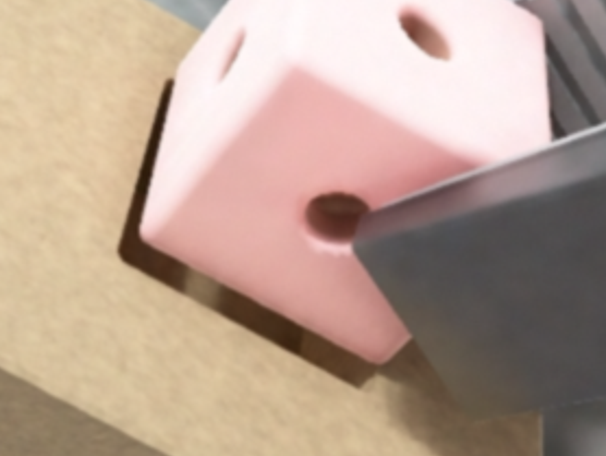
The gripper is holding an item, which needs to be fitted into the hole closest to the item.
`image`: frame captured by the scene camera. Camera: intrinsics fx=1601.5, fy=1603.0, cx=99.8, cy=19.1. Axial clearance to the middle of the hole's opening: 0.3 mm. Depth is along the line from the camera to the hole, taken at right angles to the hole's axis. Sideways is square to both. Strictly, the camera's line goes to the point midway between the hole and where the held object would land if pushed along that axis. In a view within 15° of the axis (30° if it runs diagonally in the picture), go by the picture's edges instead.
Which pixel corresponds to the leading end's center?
(272, 211)
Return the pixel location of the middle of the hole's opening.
(264, 226)
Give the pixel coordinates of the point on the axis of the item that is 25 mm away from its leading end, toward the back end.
(404, 62)
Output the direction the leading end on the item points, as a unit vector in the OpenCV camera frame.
[-0.46, 0.67, 0.58]
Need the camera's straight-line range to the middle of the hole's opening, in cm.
17.5 cm
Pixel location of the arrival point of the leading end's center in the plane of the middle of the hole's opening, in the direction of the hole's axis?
(271, 213)
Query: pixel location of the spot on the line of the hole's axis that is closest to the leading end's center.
(265, 225)
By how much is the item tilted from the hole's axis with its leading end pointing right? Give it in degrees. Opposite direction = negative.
0
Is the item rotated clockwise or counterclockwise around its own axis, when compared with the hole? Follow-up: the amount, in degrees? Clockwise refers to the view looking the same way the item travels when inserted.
counterclockwise, 1°
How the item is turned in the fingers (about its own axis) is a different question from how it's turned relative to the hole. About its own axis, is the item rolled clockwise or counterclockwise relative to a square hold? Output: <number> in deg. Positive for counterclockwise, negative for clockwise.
8
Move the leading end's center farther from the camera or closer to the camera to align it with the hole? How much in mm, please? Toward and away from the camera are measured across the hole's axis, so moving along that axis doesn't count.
closer, 2.6 mm
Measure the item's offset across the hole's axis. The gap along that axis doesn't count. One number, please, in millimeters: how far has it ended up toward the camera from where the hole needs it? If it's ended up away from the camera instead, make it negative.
-2.6 mm
